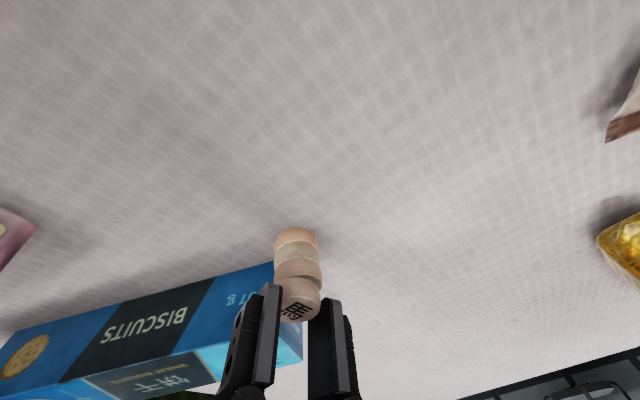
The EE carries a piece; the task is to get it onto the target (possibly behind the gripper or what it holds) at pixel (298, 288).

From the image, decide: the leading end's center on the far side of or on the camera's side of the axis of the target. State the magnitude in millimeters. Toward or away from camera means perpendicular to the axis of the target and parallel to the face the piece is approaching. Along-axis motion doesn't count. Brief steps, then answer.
Leading end at (294, 291), target at (298, 288)
Gap along the axis ≈ 2.2 mm
Pushed straight on, it lands at (294, 287)
Its miss has a component of 1.7 px towards the camera
Scale that way ≈ 1.07 px/mm
Offset = 1.7 / 1.07 = 1.6 mm
Answer: Camera's side, 1.6 mm
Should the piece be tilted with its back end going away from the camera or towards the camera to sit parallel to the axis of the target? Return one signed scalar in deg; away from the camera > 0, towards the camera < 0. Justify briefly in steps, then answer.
If it were straight, the piece would be seen about 60° from end-on
It's seen about 58° from end-on
Its back end leans 60 - 58 = 2° towards the camera, so its leading end points away from the camera
Answer: 2
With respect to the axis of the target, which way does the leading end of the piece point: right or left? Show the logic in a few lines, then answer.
Leading end at (294, 291)
10 mm back along its center line: (294, 310)
If it were straight, that would be at (295, 310)
The difference has a component of 1.3 px left
At about 2.15 px/mm, that's 1.3 / 2.15 = 0.6 mm
Its back end leans asin(0.6 / 10) = 3° that way, so its leading end points right
Answer: Right
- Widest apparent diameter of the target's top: 48 px
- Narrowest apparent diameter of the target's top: 26 px
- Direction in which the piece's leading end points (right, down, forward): [-0.06, -0.63, 0.78]
